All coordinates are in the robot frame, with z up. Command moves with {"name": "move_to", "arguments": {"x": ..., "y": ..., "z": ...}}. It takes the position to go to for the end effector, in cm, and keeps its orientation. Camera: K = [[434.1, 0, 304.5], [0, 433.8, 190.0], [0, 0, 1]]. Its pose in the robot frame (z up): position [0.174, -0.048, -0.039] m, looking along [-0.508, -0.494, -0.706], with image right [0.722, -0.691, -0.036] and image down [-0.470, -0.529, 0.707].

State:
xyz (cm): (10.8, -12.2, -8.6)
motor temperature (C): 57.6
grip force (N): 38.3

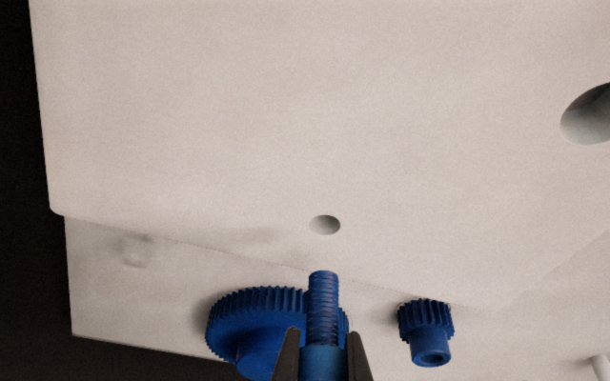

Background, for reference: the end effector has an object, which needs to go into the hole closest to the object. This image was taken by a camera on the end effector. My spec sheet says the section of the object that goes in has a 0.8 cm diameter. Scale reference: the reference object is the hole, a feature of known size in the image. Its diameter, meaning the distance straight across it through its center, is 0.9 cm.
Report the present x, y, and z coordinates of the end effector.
(10.8, -12.2, -8.6)

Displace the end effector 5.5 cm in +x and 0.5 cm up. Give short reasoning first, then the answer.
Now at (10.8, -12.2, -8.6)
Move by (5.5, 0.0, 0.5)
x: 10.8 + 5.5 = 16.3
y: -12.2 + 0.0 = -12.2
z: -8.6 + 0.5 = -8.1
So: {"name": "move_to", "arguments": {"x": 16.3, "y": -12.2, "z": -8.1}}

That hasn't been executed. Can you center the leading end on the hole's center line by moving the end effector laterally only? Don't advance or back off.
{"name": "move_to", "arguments": {"x": 10.9, "y": -12.1, "z": -8.6}}

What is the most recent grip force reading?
38.3 N
